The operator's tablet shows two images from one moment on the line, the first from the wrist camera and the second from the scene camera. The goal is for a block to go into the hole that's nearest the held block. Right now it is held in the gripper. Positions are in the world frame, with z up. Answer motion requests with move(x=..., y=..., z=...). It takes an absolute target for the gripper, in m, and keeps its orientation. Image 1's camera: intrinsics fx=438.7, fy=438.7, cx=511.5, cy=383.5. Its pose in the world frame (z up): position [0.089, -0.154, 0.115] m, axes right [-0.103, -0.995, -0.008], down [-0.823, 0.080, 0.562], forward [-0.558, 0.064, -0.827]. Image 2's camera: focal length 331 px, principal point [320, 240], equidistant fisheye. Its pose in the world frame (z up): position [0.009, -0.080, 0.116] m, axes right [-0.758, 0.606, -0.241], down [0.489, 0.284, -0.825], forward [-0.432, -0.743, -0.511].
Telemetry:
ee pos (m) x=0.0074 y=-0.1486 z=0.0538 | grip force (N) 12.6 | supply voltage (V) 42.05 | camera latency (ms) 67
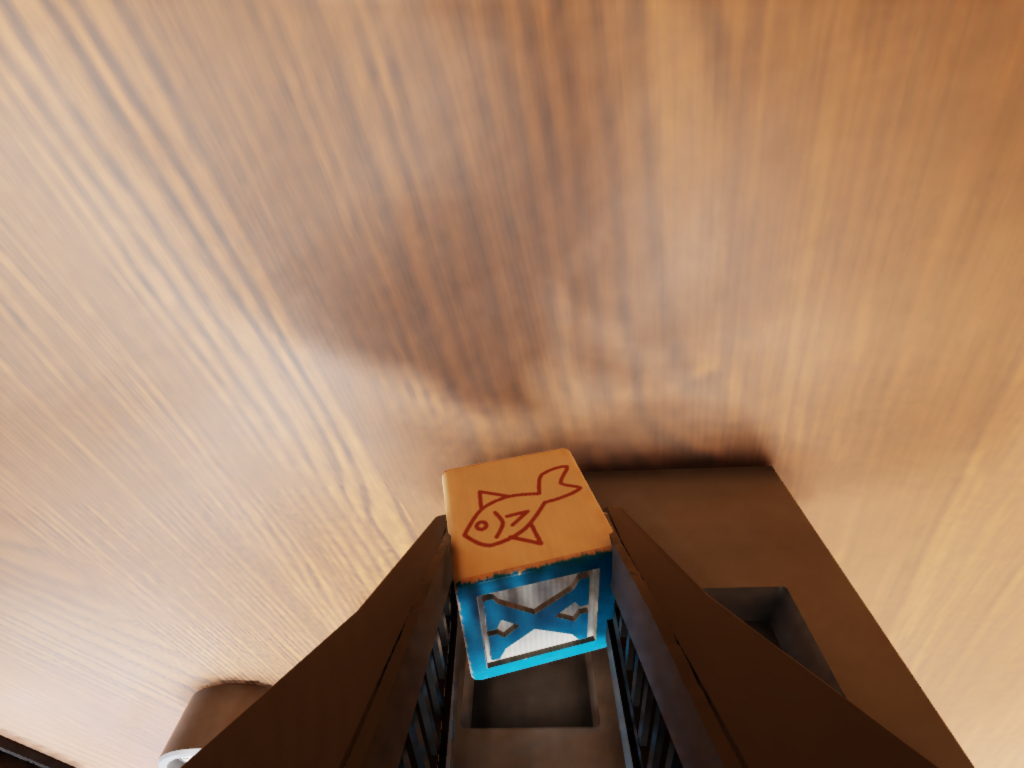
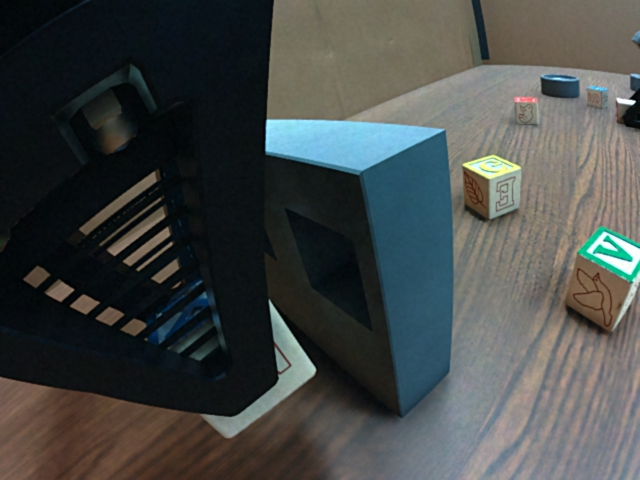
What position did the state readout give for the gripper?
x=0.0074 y=-0.1486 z=0.0538
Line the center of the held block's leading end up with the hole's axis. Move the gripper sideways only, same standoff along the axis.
move(x=0.0074, y=-0.1480, z=0.0561)
